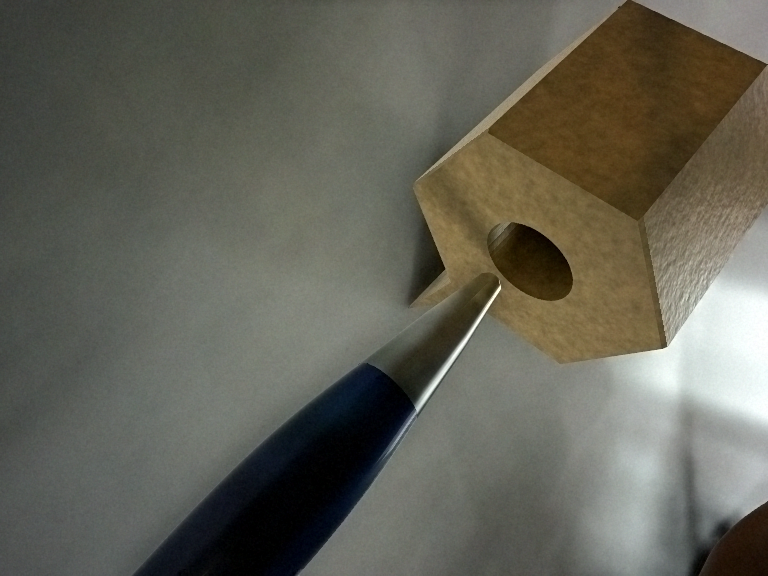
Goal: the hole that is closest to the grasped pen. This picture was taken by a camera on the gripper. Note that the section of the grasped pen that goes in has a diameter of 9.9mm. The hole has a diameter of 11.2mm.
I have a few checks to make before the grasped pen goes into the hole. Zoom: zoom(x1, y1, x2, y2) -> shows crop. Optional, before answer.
zoom(340, 170, 700, 530)
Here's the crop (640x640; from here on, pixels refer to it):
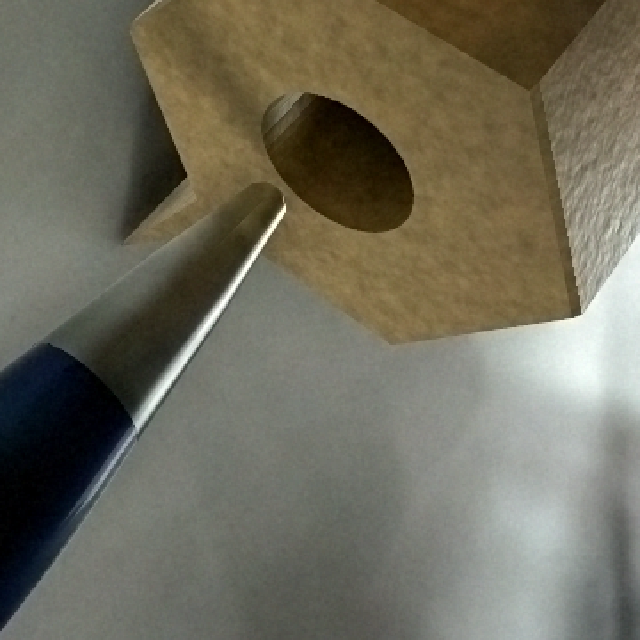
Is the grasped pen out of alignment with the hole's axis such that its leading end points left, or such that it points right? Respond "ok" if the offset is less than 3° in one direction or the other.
ok
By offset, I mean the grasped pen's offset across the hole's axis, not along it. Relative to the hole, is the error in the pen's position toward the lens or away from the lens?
Away from the lens
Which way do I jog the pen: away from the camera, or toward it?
toward
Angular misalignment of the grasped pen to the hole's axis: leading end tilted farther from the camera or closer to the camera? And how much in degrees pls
1° closer
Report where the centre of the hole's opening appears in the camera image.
(334, 164)
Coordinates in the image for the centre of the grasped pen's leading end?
(272, 195)
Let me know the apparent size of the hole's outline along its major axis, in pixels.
178
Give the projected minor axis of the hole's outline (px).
103
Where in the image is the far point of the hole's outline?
(301, 200)
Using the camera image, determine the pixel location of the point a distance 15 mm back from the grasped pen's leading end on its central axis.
(123, 348)
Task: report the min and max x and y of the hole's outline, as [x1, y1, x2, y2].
[261, 92, 413, 232]
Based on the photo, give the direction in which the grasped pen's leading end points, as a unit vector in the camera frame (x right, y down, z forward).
[0.67, -0.62, 0.41]
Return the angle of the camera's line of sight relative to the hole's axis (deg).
55
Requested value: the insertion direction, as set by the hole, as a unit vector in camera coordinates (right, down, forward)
[0.64, -0.63, 0.43]
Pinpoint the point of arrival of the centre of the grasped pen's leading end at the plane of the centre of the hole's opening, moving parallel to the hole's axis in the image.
(292, 173)
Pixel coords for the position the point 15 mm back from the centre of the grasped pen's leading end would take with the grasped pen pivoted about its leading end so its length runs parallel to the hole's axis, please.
(129, 351)
